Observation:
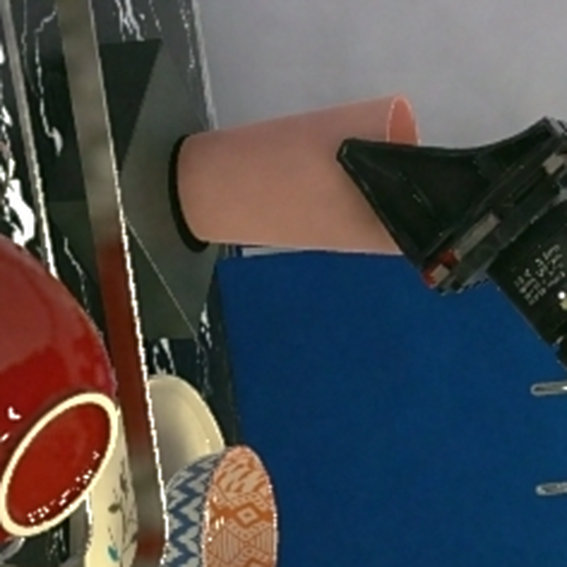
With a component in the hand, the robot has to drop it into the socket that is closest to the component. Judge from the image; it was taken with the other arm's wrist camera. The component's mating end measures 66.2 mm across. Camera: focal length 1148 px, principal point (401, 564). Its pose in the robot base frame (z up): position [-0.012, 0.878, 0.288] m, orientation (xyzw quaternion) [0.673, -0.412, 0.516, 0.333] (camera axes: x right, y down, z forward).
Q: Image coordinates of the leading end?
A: (197, 188)
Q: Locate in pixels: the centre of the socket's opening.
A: (192, 194)
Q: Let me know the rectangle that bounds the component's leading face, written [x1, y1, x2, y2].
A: [175, 135, 217, 240]
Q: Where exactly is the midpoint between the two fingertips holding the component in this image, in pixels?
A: (357, 136)
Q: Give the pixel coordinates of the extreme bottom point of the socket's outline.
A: (199, 253)
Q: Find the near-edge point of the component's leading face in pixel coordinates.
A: (176, 189)
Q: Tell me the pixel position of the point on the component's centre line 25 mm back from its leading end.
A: (236, 186)
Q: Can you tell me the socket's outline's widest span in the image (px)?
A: 119
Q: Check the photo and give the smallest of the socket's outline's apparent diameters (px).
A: 46
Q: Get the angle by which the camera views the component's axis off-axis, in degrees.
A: 67
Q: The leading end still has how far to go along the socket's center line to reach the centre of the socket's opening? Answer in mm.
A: 0.7 mm
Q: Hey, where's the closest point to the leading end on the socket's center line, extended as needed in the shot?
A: (193, 194)
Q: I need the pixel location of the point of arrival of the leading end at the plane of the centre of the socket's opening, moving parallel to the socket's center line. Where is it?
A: (196, 188)
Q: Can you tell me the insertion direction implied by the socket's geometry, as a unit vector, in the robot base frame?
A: [0.00, 0.00, -1.00]
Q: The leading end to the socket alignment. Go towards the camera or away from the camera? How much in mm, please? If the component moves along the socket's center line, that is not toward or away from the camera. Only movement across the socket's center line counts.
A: Hard to tell from this view: probably between 18.0 mm towards and 3.0 mm towards. I'd look again from closer, or from another side.
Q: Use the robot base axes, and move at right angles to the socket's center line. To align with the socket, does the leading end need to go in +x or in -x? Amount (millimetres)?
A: 6.7 mm -x
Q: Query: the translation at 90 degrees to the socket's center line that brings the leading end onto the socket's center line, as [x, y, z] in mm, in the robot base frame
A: [-6.7, 1.9, 0.0]
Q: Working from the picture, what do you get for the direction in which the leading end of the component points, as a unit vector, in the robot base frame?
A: [0.00, 0.01, -1.00]
